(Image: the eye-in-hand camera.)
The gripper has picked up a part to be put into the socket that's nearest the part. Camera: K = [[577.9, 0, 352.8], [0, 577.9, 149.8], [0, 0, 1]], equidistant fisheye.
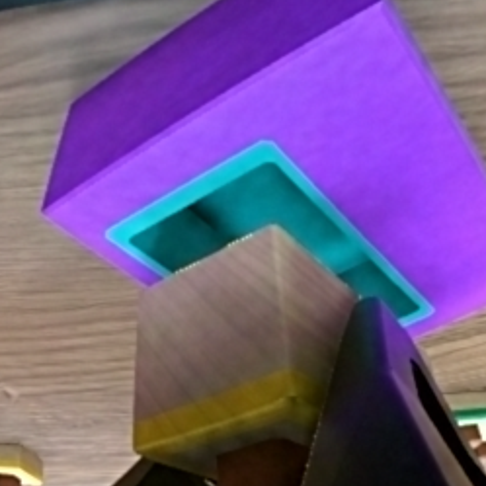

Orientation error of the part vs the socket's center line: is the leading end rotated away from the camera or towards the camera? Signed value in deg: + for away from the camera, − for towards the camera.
1
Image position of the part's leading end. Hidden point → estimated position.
(301, 328)
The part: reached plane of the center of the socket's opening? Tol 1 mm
No
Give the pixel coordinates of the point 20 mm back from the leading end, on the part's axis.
(314, 416)
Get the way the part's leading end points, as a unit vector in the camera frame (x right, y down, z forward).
[-0.17, -0.66, 0.73]
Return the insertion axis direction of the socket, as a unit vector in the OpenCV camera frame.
[-0.18, -0.67, 0.72]
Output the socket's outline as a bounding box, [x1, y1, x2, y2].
[125, 158, 422, 358]
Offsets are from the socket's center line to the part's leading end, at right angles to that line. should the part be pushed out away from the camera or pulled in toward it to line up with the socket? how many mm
pushed out away from the camera, 2.3 mm
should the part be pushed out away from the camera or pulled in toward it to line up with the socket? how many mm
pushed out away from the camera, 2.3 mm
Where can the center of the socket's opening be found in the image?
(291, 282)
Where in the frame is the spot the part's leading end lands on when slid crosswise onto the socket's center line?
(299, 334)
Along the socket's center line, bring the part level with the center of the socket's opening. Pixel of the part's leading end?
(293, 276)
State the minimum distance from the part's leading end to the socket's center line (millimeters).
2.4 mm
